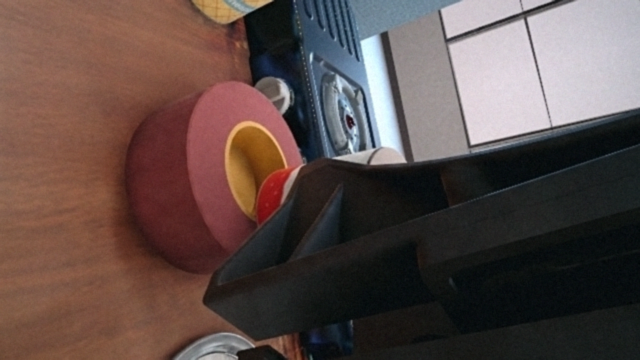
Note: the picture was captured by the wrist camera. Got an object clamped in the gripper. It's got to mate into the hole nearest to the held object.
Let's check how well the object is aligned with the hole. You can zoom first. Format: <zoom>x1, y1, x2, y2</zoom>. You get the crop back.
<zoom>110, 50, 420, 360</zoom>
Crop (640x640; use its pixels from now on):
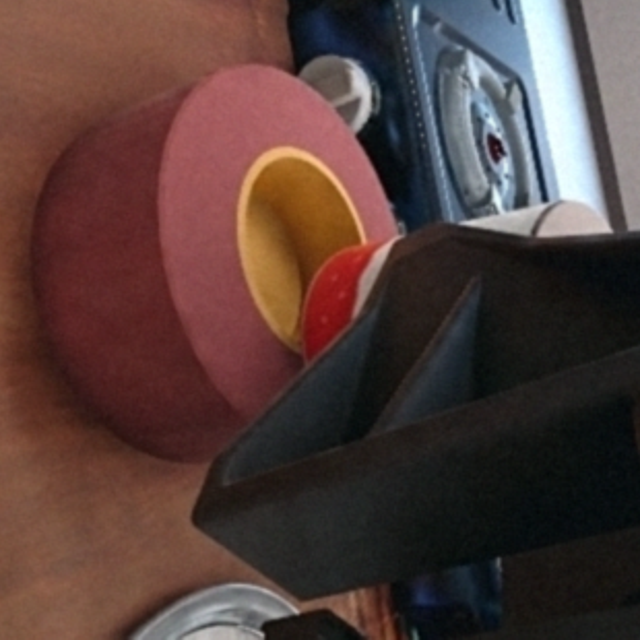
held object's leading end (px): [369, 336]
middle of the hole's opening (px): [313, 252]
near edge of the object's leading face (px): [299, 355]
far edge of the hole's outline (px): [363, 247]
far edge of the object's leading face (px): [425, 320]
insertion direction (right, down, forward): [-0.88, 0.20, 0.42]
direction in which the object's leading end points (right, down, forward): [-0.77, 0.14, 0.63]
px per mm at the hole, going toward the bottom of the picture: 4.1
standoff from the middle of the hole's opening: 0.64 cm
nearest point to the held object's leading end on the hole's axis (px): [334, 247]
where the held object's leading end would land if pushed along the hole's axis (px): [347, 340]

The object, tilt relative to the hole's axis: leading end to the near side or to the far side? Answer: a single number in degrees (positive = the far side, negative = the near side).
+14

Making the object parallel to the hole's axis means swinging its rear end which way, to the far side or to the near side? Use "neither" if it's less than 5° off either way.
far side

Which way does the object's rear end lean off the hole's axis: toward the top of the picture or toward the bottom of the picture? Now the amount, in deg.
2° down

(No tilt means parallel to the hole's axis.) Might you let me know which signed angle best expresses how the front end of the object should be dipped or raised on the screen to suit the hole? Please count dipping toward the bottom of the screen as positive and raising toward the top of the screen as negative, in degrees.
+2°

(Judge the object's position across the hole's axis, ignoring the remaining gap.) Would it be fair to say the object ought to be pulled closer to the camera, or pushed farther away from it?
pulled

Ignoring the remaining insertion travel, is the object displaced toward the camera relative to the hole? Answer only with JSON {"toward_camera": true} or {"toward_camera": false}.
{"toward_camera": false}

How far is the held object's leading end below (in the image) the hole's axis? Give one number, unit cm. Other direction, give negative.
+2.31

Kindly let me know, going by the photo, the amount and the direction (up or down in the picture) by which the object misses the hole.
Down, 23.1 mm
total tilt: 14°
